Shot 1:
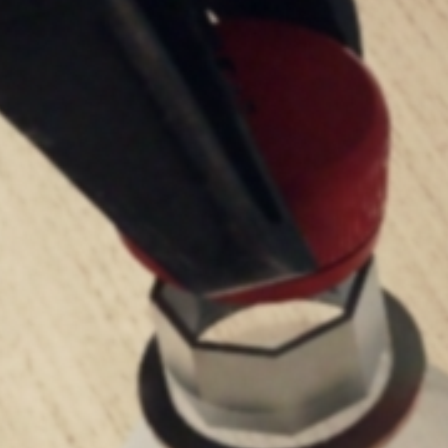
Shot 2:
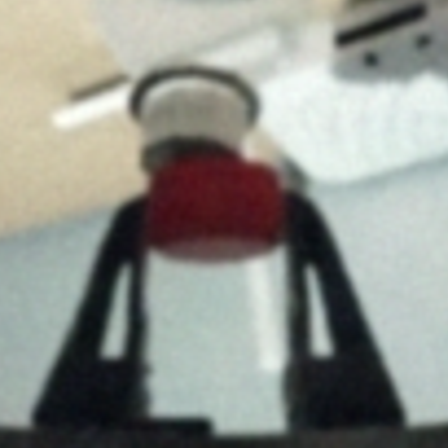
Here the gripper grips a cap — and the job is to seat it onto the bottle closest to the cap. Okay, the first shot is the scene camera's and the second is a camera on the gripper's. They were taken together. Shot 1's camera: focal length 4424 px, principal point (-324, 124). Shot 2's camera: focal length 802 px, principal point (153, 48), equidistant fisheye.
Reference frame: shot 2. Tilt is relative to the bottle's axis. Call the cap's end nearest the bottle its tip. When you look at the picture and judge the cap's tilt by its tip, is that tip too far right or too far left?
The tip is too far left.
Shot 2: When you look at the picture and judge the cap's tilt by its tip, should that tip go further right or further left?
The tip should go further right.
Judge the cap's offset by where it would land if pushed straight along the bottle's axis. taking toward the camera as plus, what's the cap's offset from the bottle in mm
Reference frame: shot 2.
+2.2 mm
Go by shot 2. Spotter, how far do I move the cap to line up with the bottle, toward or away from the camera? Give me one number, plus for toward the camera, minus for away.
-2.2 mm
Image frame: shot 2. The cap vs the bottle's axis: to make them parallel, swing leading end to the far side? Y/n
Yes
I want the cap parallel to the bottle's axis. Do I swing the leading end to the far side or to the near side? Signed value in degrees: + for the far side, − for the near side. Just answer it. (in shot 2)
11
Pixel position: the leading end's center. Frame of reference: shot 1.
(246, 207)
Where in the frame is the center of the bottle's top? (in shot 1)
(261, 275)
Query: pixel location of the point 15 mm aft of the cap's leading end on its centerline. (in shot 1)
(255, 110)
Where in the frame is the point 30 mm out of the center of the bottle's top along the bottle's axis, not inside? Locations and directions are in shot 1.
(222, 86)
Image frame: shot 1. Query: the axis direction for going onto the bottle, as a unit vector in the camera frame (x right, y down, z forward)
[0.23, 0.71, 0.67]
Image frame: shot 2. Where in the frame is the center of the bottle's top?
(191, 164)
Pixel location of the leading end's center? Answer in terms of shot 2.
(214, 179)
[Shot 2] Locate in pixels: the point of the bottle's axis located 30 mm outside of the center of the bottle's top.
(183, 282)
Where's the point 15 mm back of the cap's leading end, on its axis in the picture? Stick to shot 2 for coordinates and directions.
(215, 243)
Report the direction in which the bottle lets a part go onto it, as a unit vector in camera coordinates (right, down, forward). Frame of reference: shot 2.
[0.08, -0.78, 0.62]
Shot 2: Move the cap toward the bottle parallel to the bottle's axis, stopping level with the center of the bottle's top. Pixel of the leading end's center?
(215, 160)
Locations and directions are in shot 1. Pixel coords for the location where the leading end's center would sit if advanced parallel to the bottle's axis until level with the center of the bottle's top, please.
(252, 239)
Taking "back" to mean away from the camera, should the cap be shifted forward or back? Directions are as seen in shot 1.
forward
